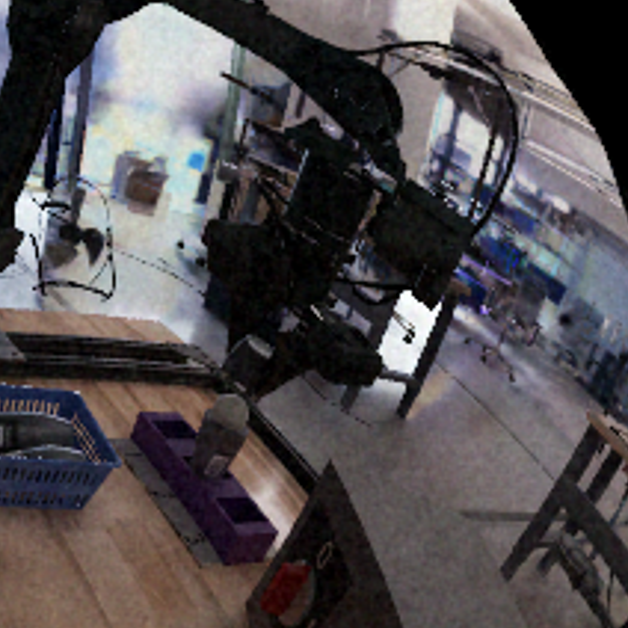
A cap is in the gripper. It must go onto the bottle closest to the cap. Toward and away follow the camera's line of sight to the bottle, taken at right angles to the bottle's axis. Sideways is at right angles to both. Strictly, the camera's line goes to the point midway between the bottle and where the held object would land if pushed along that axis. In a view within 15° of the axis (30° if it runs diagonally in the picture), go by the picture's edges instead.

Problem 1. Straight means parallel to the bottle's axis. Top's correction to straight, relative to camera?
5.4° away from the camera.

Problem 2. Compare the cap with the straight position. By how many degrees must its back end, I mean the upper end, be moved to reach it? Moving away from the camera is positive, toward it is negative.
+5.4°

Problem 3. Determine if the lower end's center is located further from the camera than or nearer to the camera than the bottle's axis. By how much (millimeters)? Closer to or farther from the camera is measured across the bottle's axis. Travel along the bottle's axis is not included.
Hard to tell from this view: somewhere between 23 mm nearer and 6 mm further. A closer look or another angle would help.

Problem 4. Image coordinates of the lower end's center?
(245,375)

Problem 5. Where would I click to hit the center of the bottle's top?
(237,397)

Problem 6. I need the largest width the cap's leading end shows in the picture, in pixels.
53 px

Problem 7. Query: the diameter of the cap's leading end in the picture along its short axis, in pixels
21 px

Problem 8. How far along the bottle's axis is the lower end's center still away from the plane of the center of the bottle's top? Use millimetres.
Unclear from this far: probably 0 to 48 mm. A closer look would settle it.

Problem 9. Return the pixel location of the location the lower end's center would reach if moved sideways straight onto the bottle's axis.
(246,374)

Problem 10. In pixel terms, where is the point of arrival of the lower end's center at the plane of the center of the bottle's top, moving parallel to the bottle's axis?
(236,398)
